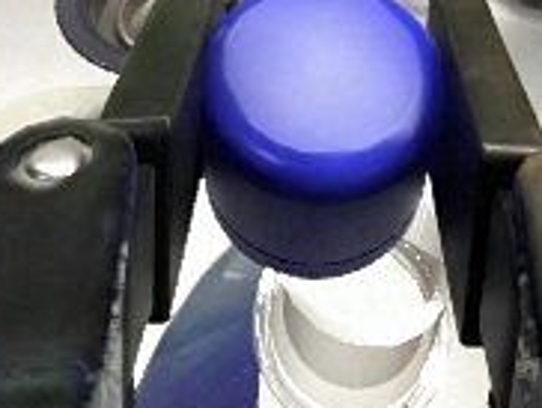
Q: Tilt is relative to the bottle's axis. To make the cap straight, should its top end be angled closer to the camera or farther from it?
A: It should be angled farther from the camera.
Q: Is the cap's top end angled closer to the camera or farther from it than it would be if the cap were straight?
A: It's angled closer to the camera.
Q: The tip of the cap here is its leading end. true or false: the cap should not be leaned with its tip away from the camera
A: true
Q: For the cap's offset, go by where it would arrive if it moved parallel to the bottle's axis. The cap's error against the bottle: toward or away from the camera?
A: Away
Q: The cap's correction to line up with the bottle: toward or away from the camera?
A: Toward
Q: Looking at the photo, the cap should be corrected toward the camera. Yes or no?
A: Yes
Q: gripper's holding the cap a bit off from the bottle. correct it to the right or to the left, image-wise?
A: to the right
